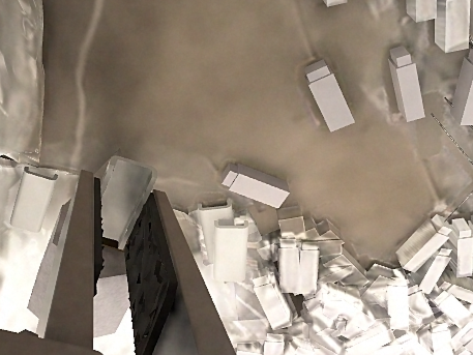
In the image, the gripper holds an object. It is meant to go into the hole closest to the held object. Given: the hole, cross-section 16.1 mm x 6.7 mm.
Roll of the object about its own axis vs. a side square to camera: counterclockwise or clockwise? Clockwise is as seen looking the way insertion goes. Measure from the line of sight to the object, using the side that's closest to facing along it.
Counterclockwise
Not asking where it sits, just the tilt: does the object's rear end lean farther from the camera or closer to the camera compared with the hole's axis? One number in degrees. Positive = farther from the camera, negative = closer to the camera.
-2
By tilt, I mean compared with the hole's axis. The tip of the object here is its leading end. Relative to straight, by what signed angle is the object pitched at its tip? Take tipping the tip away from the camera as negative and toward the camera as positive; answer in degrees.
-2°
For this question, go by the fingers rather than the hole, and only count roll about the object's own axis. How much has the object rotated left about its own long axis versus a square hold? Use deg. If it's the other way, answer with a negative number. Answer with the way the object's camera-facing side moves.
0
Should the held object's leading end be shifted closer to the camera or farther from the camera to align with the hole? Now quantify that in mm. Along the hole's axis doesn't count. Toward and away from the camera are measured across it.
Farther, 4.0 mm
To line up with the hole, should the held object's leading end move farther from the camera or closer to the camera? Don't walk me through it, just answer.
Farther
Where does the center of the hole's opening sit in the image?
(103, 236)
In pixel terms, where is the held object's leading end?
(102, 238)
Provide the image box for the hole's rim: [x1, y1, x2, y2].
[78, 224, 126, 251]
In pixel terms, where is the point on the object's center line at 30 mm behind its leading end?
(132, 169)
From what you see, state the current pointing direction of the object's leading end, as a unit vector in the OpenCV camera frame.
[-0.33, 0.78, 0.53]
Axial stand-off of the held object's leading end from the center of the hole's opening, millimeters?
2.8 mm
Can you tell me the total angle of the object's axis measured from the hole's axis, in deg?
2°
